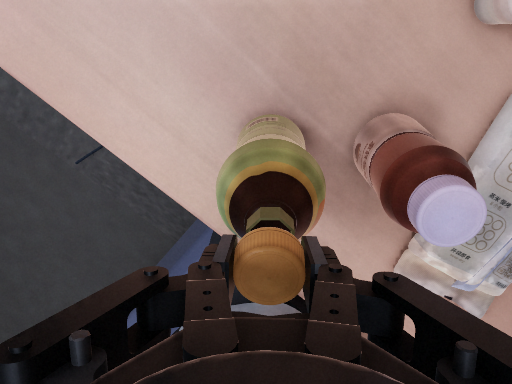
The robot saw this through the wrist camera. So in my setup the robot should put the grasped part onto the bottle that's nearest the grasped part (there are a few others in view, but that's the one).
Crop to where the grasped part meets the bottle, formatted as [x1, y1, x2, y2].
[190, 160, 330, 300]
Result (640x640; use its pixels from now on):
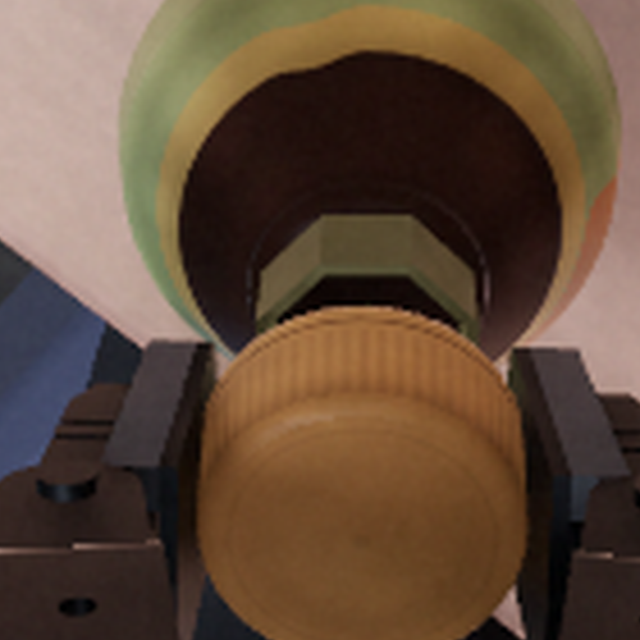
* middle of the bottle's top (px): [367, 364]
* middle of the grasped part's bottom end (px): [362, 438]
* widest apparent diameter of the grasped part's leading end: 320 px
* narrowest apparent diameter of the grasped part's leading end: 265 px
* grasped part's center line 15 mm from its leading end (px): [361, 533]
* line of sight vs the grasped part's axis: 34.7°
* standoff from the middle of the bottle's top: 20.8 mm
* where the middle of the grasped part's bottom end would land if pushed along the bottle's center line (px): [364, 339]
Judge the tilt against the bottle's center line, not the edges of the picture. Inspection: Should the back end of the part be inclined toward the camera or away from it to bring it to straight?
The back end should be inclined 3.2° toward the camera.
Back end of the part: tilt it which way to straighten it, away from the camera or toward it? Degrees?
Toward the camera, 3.2°
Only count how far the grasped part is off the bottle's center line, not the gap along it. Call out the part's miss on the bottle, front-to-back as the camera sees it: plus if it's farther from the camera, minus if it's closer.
-3.1 mm
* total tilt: 3.2°
